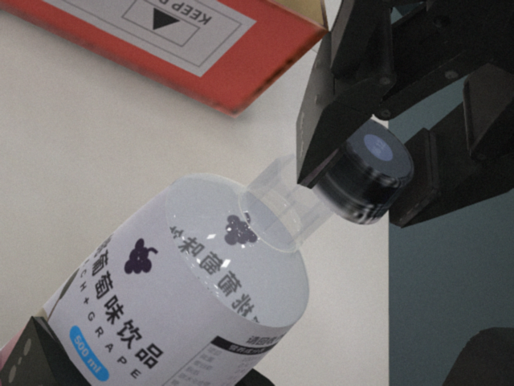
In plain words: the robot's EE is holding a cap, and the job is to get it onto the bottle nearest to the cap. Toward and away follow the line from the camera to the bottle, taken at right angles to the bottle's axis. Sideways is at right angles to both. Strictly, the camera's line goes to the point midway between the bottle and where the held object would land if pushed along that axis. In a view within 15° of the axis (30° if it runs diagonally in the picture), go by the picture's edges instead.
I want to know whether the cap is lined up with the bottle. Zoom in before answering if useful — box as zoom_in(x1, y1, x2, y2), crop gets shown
zoom_in(220, 120, 400, 300)
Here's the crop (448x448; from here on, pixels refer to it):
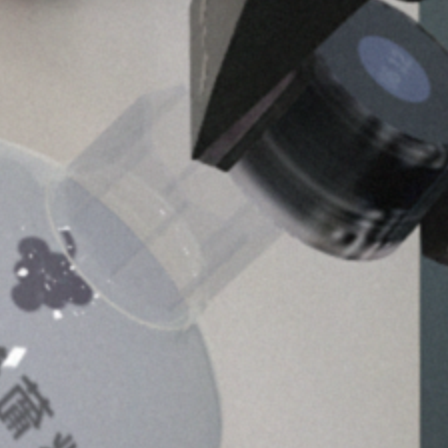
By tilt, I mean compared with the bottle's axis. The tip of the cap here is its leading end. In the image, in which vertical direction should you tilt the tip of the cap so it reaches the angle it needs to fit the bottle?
Up
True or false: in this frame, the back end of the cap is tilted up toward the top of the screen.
True
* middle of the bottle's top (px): (216, 161)
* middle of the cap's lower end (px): (306, 170)
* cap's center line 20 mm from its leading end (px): (394, 70)
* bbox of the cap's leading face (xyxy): [206, 78, 403, 263]
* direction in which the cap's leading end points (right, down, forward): [-0.55, 0.64, 0.53]
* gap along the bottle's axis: 9.5 mm
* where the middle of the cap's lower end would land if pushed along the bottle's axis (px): (260, 212)
